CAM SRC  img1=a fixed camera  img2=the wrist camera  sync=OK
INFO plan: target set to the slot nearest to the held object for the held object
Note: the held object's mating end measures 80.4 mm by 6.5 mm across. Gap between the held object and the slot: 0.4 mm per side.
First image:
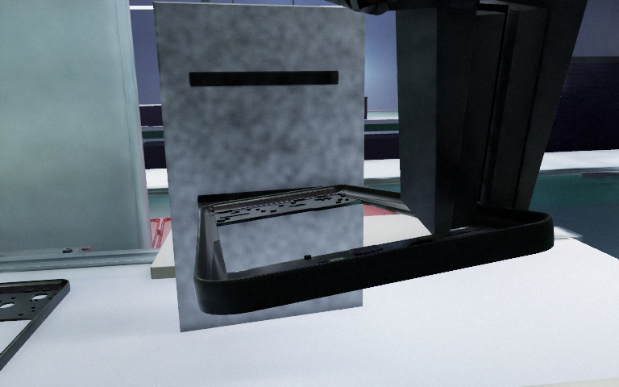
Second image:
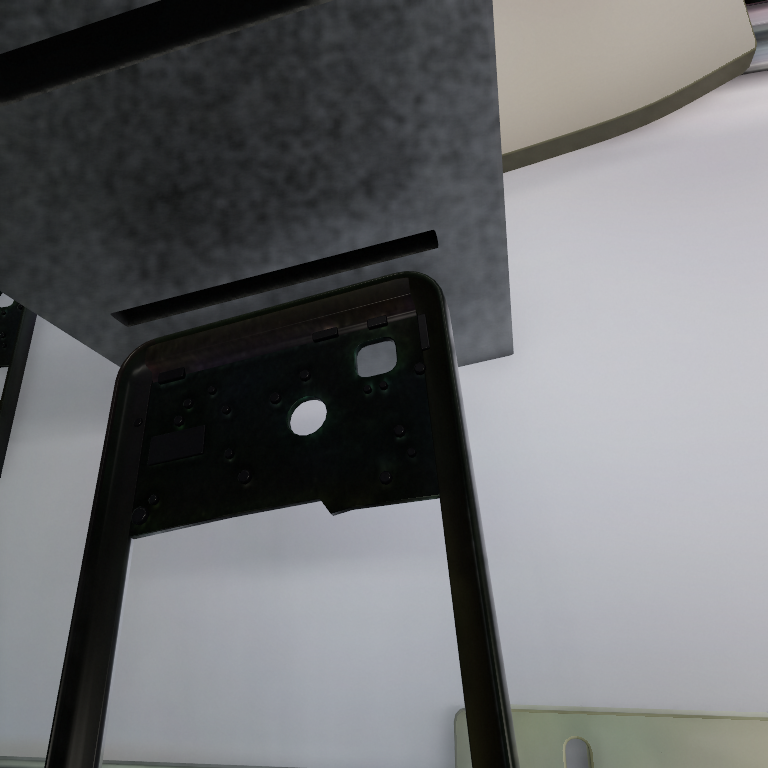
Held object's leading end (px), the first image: (274, 199)
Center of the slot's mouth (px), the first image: (271, 196)
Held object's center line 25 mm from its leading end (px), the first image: (281, 203)
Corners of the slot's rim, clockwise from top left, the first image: (197, 195), (338, 185), (338, 197), (198, 208)
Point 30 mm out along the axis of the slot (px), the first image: (282, 208)
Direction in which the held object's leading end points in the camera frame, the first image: [-0.22, -0.06, 0.97]
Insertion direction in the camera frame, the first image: [-0.27, -0.20, 0.94]
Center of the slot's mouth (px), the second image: (271, 281)
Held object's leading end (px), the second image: (274, 313)
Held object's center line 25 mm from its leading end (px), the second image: (272, 407)
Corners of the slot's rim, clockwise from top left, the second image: (109, 313), (435, 229), (439, 247), (127, 327)
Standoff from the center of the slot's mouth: 9 mm
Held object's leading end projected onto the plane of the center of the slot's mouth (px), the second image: (271, 281)
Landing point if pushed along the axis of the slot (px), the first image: (271, 196)
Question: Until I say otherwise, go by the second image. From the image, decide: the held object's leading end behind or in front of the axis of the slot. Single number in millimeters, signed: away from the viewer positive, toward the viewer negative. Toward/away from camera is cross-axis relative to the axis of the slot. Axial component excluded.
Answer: 0
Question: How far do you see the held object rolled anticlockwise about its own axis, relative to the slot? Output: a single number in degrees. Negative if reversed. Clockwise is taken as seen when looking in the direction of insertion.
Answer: 5
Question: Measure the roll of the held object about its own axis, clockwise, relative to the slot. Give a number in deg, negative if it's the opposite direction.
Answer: -5
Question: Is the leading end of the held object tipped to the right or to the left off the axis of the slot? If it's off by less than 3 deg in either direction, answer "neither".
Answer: Right
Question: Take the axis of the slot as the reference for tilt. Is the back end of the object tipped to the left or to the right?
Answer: left
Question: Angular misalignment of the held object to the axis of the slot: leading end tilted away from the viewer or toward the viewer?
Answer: Away
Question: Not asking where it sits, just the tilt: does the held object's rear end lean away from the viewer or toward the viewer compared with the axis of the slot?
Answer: Toward
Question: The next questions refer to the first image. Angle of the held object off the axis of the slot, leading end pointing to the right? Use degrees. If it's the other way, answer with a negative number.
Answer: 3
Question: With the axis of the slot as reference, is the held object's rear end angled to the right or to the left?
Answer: Left
